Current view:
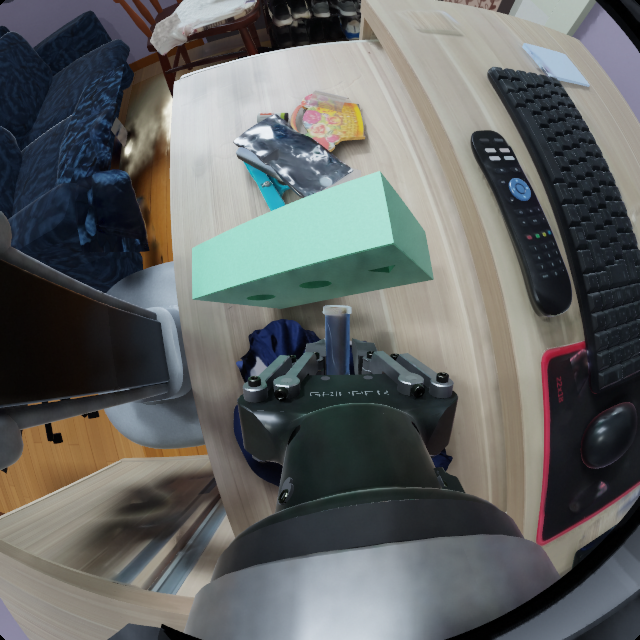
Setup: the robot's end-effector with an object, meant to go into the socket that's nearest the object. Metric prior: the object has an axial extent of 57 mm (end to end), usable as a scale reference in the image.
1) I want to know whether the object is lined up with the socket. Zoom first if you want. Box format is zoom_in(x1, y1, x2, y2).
zoom_in(260, 240, 430, 410)
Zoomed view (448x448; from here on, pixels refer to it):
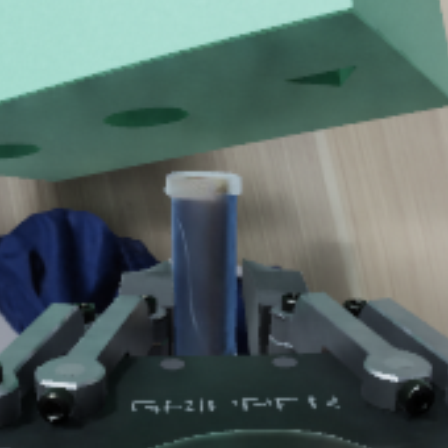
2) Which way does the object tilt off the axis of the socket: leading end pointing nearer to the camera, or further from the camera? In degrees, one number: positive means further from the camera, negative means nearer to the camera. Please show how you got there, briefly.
If it were straight, the object would be seen about 82° from end-on
It's seen about 94° from end-on
Its tail end leans 94 - 82 = 12° further from the camera, so its leading end points nearer to the camera
Answer: -12
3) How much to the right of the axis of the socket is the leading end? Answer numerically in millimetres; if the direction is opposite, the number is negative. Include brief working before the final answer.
Leading end at (203, 174), socket at (146, 117)
Gap along the axis ≈ 16.3 mm
Pushed straight in, it lands at (196, 116)
Its miss has a component of 50.5 px to the right
Scale that way ≈ 3.65 px/mm
Offset = 50.5 / 3.65 = 13.8 mm
Answer: 13.8
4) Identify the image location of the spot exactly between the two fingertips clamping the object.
(204, 265)
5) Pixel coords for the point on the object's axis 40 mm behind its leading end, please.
(200, 316)
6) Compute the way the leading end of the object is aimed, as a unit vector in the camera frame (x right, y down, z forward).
[0.01, -0.99, -0.11]
